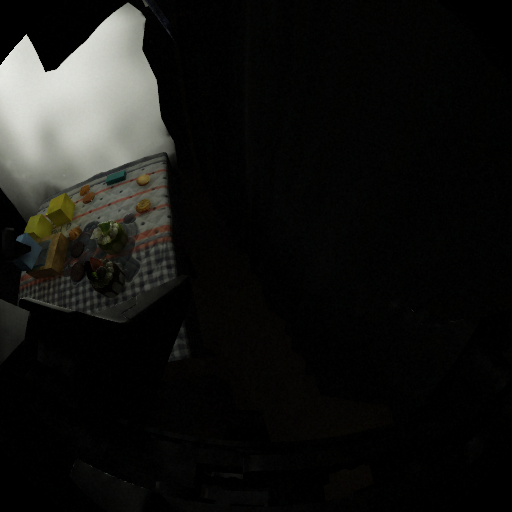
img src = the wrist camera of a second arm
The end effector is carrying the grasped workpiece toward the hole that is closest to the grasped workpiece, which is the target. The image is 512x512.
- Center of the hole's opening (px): (39, 253)
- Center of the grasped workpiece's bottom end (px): (32, 260)
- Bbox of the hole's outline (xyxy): [30, 241, 50, 266]
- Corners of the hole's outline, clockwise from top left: (36, 245), (50, 241), (44, 263), (30, 266)
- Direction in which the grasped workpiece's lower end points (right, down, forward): [0.14, 0.58, 0.80]

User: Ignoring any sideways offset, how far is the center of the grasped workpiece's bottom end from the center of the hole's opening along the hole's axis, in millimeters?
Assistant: Can't tell exactly from this far: about 0 to 26 mm. A closer look would help.
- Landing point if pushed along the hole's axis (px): (36, 262)

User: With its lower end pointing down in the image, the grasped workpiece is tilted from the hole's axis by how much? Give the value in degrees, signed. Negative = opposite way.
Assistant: 5.0

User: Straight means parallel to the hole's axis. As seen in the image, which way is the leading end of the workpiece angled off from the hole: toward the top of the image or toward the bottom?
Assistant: bottom

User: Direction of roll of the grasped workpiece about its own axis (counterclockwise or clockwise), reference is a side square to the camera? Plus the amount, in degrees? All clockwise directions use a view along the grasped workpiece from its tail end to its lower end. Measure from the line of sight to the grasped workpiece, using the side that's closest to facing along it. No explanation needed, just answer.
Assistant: 20.5 deg counterclockwise

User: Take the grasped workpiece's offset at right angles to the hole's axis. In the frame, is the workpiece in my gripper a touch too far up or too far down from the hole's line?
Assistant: down

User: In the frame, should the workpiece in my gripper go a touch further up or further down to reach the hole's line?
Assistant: up

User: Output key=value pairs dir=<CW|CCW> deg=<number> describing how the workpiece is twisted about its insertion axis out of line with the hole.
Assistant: dir=CW deg=7.4

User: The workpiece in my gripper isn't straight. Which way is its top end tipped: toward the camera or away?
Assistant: Away from the camera.

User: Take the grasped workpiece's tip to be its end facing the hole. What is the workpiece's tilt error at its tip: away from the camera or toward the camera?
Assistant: The tip is off by 12.4° toward the camera.
